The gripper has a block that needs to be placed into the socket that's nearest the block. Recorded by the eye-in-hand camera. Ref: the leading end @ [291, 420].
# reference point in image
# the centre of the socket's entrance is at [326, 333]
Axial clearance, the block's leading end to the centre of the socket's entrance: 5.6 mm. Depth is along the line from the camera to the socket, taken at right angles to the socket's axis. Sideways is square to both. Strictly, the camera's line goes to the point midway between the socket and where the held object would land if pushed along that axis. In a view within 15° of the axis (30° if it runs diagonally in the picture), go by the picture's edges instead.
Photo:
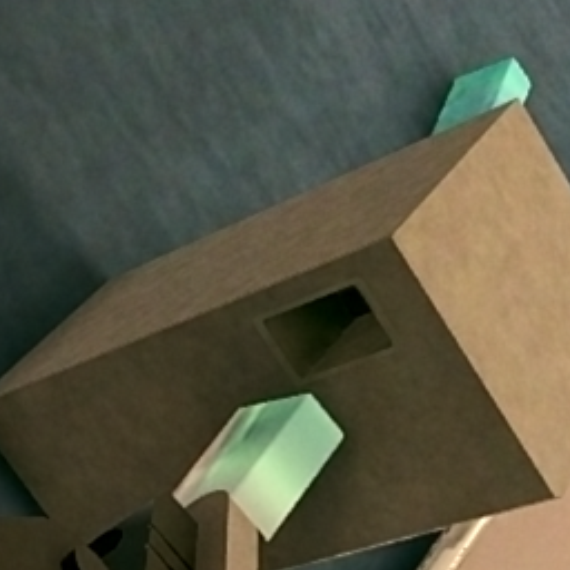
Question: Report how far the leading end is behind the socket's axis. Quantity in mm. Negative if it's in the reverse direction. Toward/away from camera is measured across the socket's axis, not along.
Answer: +10
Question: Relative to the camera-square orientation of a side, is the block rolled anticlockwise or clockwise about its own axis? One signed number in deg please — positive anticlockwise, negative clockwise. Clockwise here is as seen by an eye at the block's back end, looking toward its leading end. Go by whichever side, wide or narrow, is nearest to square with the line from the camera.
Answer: -24.6
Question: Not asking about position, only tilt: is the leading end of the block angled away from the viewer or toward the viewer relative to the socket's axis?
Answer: toward
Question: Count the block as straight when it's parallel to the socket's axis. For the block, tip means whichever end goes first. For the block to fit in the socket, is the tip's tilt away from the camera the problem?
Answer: No
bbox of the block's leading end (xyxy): [238, 391, 346, 448]
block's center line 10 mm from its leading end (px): [248, 477]
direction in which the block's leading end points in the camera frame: [0.48, -0.67, 0.56]
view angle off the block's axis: 59.1°
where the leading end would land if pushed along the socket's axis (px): [313, 395]
